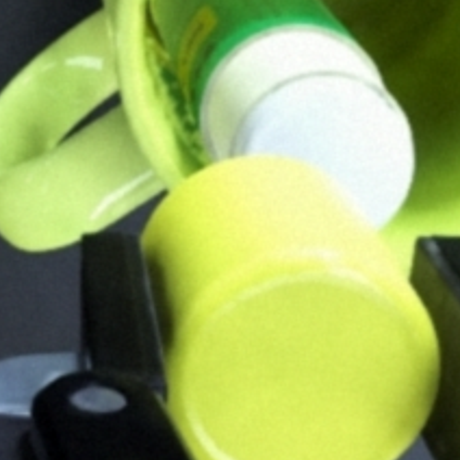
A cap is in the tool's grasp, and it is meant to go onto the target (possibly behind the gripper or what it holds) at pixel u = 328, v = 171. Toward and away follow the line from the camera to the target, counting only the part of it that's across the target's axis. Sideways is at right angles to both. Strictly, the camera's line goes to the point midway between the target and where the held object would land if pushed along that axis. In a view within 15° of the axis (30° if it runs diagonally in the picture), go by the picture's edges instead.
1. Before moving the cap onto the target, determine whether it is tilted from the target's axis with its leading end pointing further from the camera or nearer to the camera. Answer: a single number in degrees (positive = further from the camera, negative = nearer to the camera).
1.0
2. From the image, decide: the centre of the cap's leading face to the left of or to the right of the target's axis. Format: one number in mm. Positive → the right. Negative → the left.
-14
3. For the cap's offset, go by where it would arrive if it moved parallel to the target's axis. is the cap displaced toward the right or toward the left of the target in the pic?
toward the left
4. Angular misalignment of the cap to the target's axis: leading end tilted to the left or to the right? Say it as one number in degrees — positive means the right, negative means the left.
-0.5
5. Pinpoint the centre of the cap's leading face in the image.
(255, 268)
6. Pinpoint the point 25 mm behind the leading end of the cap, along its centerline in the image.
(294, 362)
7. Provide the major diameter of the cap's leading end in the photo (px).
243 px
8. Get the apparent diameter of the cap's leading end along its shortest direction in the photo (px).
219 px
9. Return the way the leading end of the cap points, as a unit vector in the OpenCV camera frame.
[-0.01, -0.29, 0.96]
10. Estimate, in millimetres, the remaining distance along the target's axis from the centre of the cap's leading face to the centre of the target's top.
23 mm
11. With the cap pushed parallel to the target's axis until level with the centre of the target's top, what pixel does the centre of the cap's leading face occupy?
(228, 198)
